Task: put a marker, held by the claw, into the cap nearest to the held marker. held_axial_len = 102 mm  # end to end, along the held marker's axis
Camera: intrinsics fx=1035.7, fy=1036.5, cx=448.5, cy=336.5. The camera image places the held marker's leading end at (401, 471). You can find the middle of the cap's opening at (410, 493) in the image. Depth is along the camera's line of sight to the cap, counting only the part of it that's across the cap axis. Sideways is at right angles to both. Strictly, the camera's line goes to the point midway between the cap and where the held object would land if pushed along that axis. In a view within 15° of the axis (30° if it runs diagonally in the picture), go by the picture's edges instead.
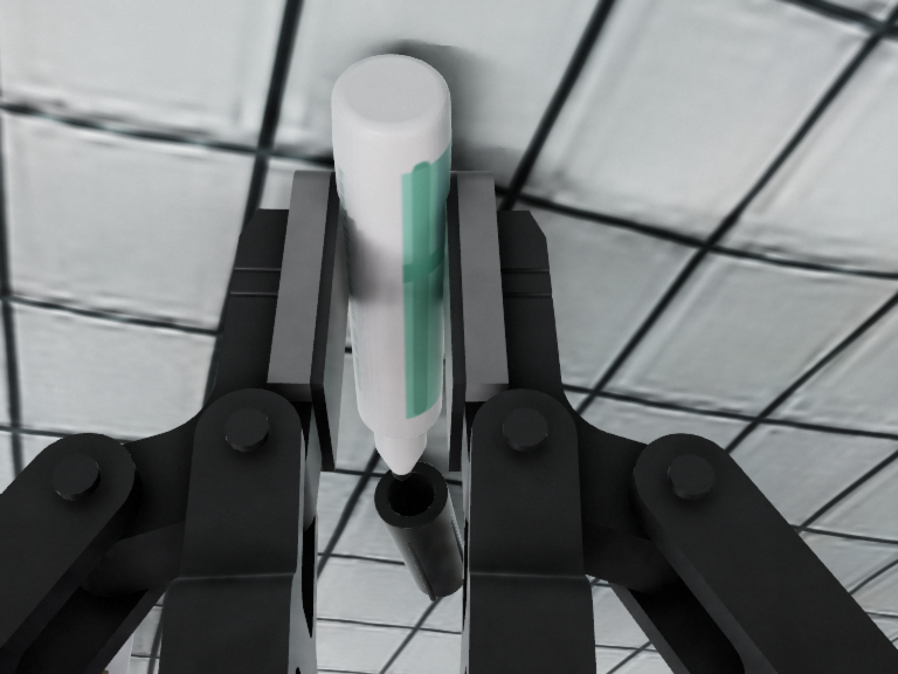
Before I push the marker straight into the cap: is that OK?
Not yet. Swing the marker's tail end 9° to the left and 4° further from the camera, pivoting on its leading end. Then guide it straight in.

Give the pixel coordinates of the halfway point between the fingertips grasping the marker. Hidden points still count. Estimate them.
(394, 250)

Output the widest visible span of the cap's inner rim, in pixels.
49 px

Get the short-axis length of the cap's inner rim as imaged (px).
42 px

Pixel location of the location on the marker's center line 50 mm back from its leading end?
(397, 331)

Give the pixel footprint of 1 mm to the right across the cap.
4.7

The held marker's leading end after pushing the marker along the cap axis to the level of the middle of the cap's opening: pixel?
(410, 493)
